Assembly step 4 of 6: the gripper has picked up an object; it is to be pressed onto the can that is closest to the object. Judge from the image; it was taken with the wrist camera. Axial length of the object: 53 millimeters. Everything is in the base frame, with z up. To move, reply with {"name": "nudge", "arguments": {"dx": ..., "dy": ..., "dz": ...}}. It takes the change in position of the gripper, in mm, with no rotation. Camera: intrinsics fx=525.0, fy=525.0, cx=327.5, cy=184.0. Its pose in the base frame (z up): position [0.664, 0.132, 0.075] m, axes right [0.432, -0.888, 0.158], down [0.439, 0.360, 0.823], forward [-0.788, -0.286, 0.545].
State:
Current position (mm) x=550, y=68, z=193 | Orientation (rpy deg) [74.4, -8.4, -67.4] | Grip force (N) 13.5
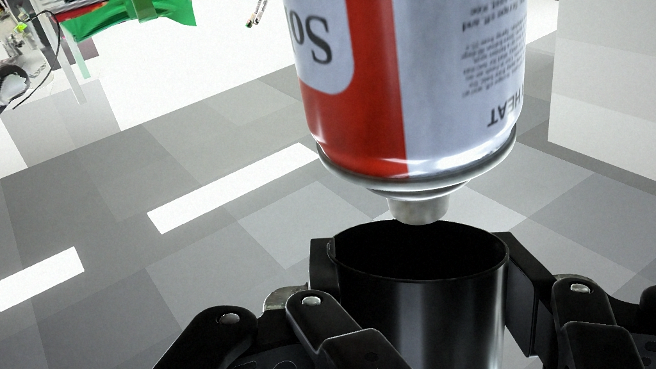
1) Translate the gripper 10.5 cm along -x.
{"name": "nudge", "arguments": {"dx": -105, "dy": 0, "dz": 0}}
